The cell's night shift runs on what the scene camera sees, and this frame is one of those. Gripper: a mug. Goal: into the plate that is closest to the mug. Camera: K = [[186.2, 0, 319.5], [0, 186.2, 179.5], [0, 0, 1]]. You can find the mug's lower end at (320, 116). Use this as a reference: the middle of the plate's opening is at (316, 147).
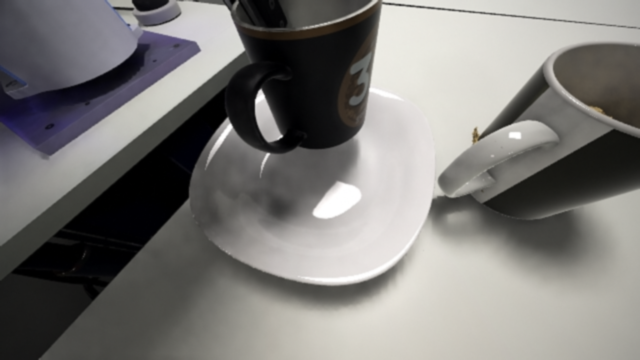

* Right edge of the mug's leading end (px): (364, 109)
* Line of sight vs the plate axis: 40.1°
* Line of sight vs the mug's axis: 49.5°
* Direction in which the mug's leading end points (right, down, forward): [0.10, 0.50, 0.86]
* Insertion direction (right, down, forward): [0.09, 0.49, 0.87]
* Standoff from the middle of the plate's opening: 4 mm
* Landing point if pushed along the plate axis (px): (320, 119)

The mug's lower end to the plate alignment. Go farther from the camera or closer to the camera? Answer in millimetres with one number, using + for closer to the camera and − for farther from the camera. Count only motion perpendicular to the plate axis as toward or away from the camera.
35

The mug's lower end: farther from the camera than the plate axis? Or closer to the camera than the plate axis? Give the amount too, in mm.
35 mm farther
